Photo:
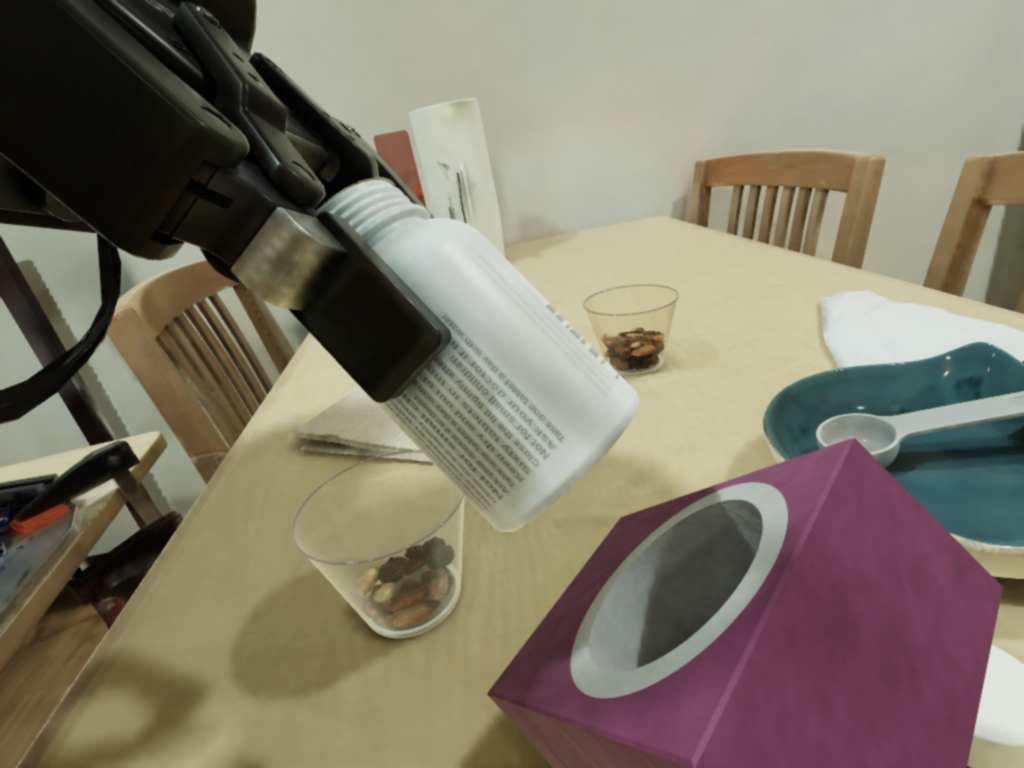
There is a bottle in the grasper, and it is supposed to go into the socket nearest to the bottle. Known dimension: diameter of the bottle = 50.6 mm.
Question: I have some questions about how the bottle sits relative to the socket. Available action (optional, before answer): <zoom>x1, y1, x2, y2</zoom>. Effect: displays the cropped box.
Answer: <zoom>380, 308, 840, 768</zoom>
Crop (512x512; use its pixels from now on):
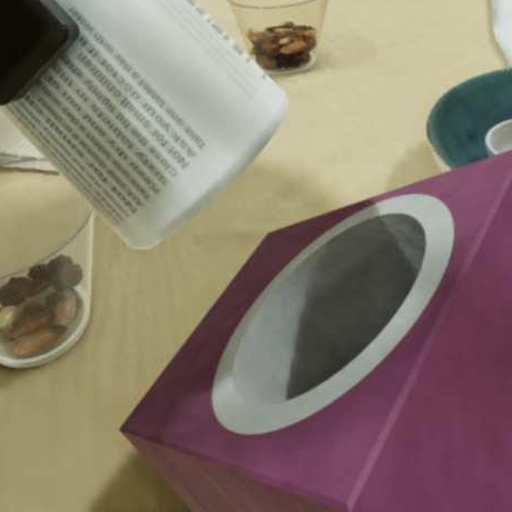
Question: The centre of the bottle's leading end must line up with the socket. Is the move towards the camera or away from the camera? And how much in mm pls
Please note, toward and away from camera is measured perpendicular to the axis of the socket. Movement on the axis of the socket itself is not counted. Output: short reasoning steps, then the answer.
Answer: Leading end at [214, 176], socket at [322, 300]
Gap along the axis ≈ 34.4 mm
Pushed straight in, it lands at [317, 285]
Its miss has a component of 14.3 px away from the camera
Scale that way ≈ 1.79 px/mm
Offset = 14.3 / 1.79 = 8.0 mm
=> 8.0 mm towards
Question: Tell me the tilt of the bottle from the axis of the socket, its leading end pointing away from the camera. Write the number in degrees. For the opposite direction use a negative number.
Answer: 1
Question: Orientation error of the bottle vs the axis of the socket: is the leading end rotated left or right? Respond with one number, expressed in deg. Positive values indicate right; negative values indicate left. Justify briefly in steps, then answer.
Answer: Leading end at [214, 176]
30 mm back along its center line: [126, 85]
If it were straight, that would be at [127, 84]
The difference has a component of 1.2 px left
At about 4.21 px/mm, that's 1.2 / 4.21 = 0.3 mm
Its tail end leans asin(0.3 / 30) = 1° that way, so its leading end points right
=> 1
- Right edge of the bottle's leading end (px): [289, 103]
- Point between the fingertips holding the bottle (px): [93, 64]
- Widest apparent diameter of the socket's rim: 250 px
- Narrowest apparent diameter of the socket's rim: 106 px
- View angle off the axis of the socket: 68°
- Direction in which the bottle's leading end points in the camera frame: [0.70, 0.72, -0.04]
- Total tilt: 1°
